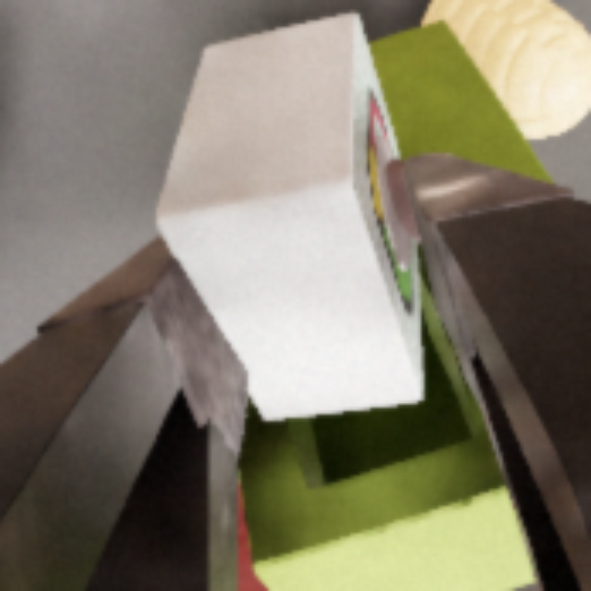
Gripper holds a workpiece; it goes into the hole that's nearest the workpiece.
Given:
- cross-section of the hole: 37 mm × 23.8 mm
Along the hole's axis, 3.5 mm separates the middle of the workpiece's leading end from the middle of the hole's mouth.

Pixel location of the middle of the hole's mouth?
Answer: (361, 356)
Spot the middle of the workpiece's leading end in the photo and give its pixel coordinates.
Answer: (347, 312)
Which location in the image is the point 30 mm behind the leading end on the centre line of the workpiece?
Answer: (282, 144)
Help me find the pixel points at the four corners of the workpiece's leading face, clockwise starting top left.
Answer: (286, 238), (417, 215), (424, 406), (265, 425)
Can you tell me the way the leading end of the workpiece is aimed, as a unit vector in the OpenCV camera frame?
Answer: [0.28, 0.68, 0.68]
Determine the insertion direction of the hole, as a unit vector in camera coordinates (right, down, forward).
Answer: [0.26, 0.68, 0.69]
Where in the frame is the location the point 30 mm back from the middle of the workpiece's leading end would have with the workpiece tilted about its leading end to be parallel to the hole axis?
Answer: (285, 144)
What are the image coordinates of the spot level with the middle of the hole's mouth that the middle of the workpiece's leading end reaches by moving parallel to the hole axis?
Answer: (353, 328)
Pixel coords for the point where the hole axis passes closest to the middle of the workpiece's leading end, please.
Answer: (355, 340)
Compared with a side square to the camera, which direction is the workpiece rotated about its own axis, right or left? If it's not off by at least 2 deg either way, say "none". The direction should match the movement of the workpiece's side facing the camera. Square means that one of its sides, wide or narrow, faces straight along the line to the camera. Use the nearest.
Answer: left
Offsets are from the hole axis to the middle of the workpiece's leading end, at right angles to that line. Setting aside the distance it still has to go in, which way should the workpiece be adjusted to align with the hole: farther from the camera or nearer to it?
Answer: Nearer
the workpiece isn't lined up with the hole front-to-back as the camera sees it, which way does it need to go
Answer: forward, toward the camera
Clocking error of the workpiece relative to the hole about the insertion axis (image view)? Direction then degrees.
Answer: CW 14 deg
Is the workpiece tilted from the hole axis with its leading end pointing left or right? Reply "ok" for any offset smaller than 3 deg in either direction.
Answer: ok
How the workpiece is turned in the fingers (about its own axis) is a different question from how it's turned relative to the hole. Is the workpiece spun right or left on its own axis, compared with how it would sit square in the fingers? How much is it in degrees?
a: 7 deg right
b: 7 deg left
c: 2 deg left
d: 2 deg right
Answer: b
